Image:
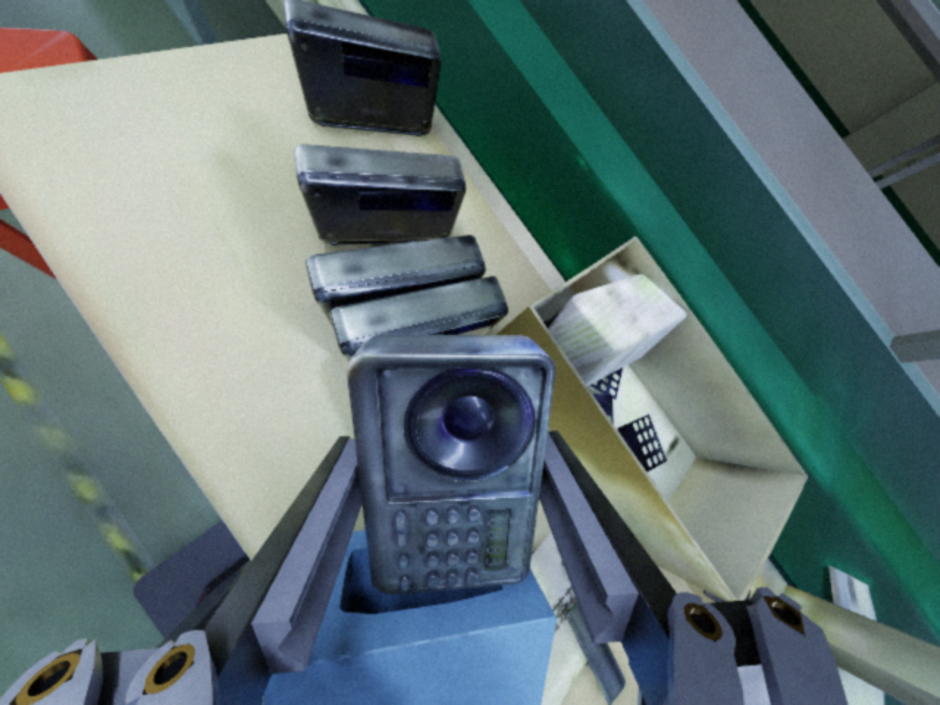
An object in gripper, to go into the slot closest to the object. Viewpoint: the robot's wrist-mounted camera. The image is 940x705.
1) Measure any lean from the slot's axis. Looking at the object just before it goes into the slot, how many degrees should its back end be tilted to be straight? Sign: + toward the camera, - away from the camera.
-12°

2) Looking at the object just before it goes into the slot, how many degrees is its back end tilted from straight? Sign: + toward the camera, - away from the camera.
+12°

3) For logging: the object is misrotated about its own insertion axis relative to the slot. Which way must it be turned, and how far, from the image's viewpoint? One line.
counterclockwise 9 degrees

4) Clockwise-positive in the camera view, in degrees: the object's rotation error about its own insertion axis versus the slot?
9°

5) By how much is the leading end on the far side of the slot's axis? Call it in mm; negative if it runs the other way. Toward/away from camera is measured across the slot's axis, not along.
1.4

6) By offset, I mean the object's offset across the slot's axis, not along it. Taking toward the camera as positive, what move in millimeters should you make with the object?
1.4 mm

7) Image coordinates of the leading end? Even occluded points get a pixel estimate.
(451, 560)

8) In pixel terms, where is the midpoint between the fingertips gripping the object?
(451, 439)

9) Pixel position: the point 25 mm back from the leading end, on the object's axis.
(451, 521)

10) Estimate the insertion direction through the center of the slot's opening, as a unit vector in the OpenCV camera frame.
[-0.13, 0.99, 0.10]

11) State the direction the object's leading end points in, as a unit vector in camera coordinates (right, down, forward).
[-0.03, 0.95, 0.30]

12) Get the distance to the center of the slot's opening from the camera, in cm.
17.1 cm

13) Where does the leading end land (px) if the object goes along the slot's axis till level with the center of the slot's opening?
(449, 571)

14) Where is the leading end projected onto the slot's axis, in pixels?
(426, 560)

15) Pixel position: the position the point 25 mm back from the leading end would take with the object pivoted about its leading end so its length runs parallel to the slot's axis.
(457, 512)
